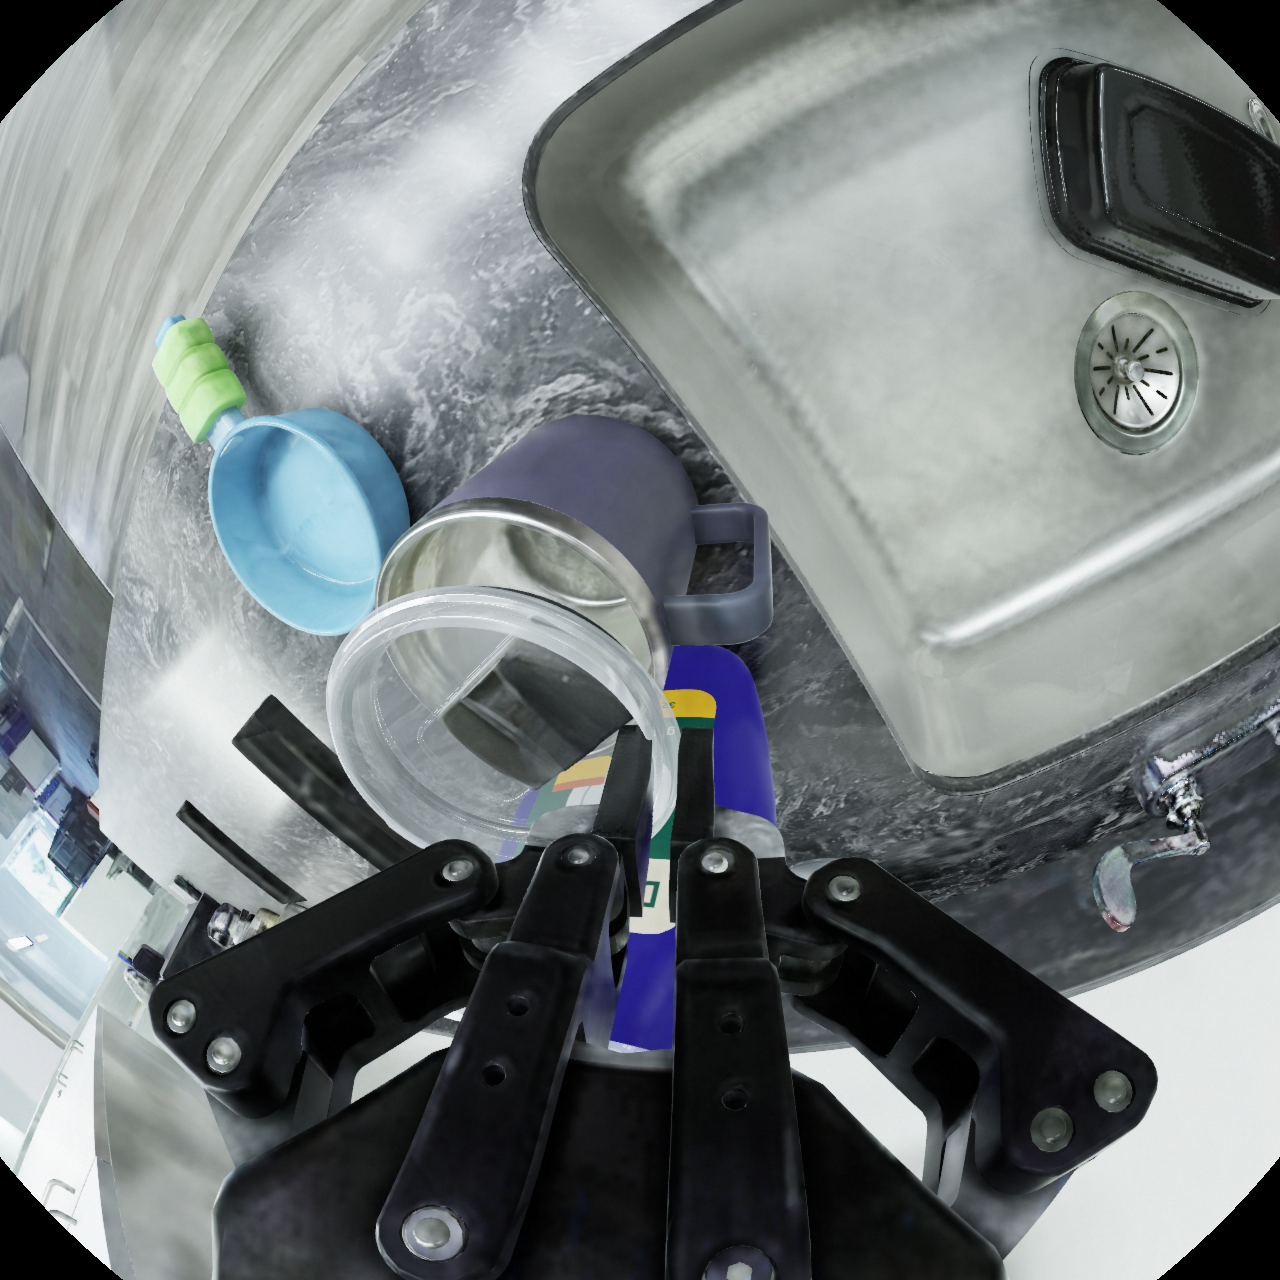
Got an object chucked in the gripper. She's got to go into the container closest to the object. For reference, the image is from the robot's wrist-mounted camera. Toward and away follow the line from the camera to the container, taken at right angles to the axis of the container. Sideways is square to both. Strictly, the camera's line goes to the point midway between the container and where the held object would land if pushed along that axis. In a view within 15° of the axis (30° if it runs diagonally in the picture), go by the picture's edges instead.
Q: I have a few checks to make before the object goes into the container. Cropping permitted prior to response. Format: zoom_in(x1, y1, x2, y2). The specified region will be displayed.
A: zoom_in(190, 400, 830, 1040)
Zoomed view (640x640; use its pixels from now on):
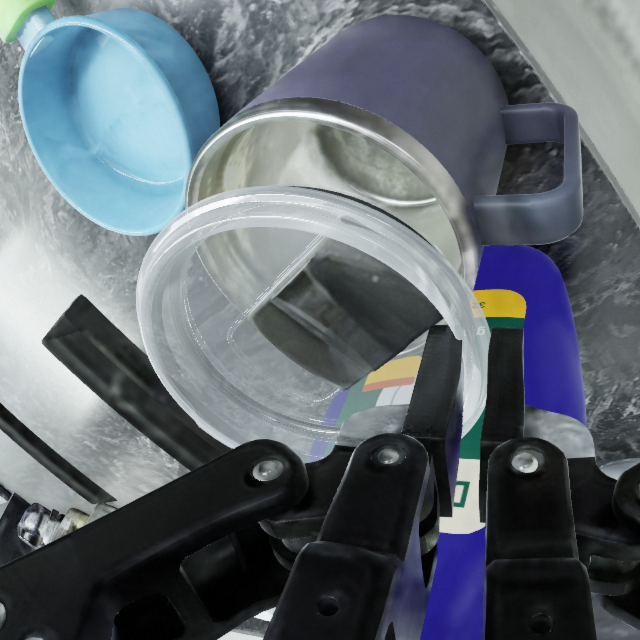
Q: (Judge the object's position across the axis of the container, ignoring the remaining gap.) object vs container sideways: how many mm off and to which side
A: 9 mm, right
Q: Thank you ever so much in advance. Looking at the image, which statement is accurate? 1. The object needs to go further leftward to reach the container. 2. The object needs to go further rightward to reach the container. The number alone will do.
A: 1
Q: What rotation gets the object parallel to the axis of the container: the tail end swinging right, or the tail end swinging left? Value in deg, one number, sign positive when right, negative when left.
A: -3
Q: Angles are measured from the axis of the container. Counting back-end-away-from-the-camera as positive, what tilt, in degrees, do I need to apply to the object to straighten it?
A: 9 degrees
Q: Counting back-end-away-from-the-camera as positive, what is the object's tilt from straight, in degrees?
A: -9 degrees
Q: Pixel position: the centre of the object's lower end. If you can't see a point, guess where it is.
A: (318, 322)
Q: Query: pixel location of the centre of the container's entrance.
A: (317, 256)
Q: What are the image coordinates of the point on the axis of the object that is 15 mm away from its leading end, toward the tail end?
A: (302, 362)
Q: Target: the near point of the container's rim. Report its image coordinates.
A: (377, 146)
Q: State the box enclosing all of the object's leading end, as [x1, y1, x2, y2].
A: [180, 182, 472, 424]
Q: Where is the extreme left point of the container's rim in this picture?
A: (194, 183)
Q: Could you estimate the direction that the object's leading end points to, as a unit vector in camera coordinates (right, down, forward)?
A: [0.07, -0.51, 0.86]
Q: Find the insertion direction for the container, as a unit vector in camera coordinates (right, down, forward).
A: [0.19, -0.58, 0.79]
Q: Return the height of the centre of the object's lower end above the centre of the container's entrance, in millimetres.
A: 22 mm
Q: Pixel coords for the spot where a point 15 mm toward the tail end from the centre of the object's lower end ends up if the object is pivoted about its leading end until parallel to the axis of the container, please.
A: (296, 365)
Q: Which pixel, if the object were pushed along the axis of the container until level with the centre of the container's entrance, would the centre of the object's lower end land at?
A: (346, 268)
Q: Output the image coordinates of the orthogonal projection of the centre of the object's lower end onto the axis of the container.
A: (285, 309)
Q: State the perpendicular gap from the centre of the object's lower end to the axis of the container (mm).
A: 9 mm
